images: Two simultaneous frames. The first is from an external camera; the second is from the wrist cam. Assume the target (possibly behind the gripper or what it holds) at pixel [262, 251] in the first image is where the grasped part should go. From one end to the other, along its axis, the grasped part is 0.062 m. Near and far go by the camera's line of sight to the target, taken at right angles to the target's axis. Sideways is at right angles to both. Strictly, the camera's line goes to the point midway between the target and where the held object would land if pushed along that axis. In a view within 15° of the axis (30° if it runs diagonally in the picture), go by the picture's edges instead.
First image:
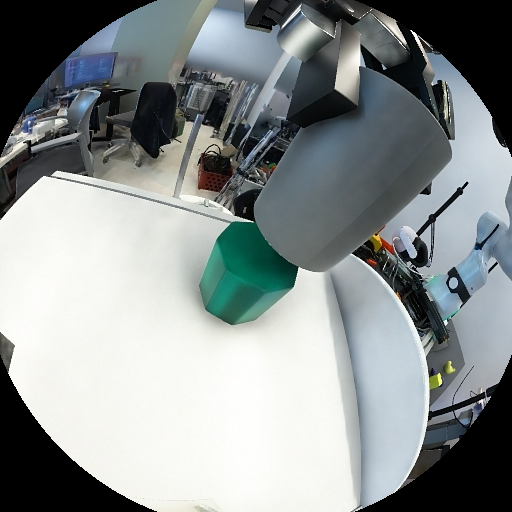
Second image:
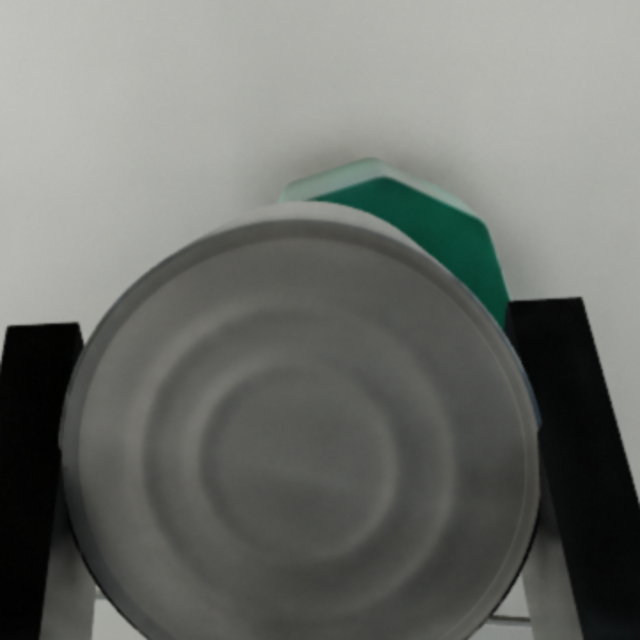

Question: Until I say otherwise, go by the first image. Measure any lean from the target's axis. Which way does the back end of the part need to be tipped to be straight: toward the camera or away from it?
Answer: The back end needs to be tipped away from the camera.
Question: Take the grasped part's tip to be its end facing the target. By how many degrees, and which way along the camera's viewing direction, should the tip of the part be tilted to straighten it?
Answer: 3° toward the camera
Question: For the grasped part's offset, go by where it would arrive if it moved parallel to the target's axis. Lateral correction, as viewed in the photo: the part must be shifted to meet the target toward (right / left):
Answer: Left
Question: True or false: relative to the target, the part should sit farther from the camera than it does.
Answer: False
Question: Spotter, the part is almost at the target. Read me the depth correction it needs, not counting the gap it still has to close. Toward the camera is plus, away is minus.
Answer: +8.1 mm
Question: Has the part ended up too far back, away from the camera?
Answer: Yes
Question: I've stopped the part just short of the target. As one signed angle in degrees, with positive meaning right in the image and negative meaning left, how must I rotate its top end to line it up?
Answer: -3°
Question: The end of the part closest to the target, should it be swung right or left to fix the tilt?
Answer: It should be swung right.
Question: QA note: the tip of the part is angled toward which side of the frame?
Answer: Left
